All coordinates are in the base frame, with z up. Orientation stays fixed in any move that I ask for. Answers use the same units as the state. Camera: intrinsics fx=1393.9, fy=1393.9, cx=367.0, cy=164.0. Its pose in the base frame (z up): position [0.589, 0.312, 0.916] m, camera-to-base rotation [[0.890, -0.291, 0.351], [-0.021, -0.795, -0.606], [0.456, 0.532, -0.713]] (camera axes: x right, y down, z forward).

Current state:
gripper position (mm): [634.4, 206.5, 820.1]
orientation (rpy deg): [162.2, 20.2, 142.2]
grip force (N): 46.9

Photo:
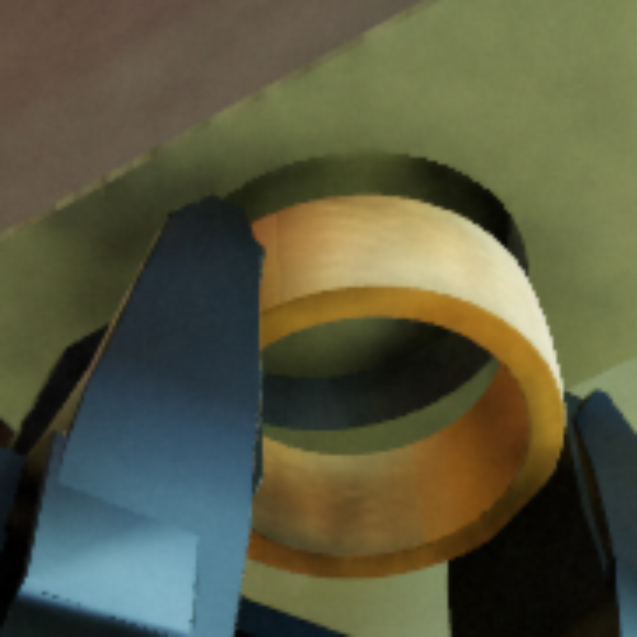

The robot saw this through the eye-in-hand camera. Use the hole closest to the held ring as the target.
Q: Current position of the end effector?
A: [634.4, 206.5, 820.1]
